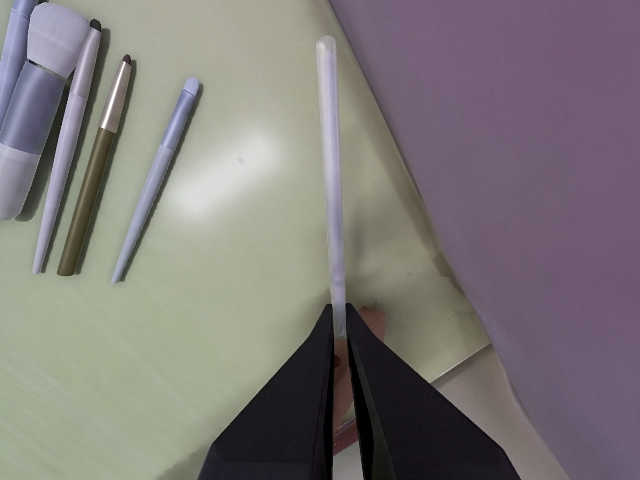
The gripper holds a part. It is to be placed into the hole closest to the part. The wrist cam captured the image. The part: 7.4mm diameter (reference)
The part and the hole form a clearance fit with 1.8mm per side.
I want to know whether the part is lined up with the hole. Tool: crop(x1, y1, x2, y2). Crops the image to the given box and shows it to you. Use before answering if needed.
crop(290, 290, 420, 420)
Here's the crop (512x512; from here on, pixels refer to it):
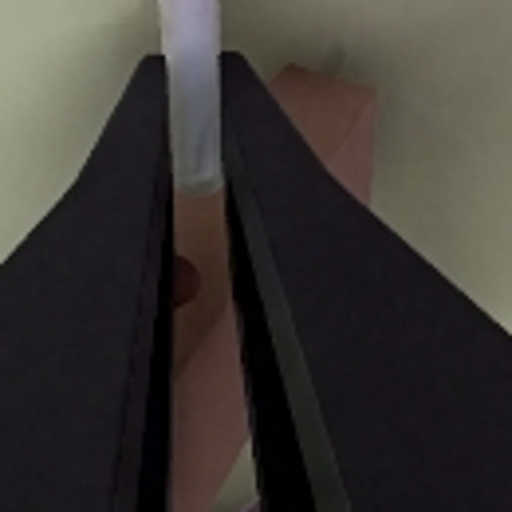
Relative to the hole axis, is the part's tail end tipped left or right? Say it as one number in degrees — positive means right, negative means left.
-3
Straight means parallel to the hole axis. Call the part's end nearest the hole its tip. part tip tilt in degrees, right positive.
3
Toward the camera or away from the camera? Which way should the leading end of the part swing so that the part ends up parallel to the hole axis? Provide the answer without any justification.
Toward
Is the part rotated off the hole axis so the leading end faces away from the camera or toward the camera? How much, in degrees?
Away, 7°
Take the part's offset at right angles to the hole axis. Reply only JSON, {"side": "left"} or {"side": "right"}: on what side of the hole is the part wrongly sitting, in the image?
{"side": "right"}
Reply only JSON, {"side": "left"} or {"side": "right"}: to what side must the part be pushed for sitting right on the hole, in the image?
{"side": "left"}
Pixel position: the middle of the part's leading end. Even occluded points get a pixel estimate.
[197, 183]
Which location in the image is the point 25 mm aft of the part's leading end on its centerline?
[189, 23]
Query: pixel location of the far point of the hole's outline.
[162, 250]
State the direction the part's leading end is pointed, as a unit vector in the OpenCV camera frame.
[0.07, 0.95, 0.29]
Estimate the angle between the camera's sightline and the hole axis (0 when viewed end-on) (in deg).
50°
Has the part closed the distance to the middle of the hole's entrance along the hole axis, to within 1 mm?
No
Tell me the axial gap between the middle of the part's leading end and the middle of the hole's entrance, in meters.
0.0154 m
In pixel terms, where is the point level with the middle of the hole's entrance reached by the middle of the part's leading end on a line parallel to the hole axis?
[195, 282]
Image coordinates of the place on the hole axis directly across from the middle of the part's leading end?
[162, 180]
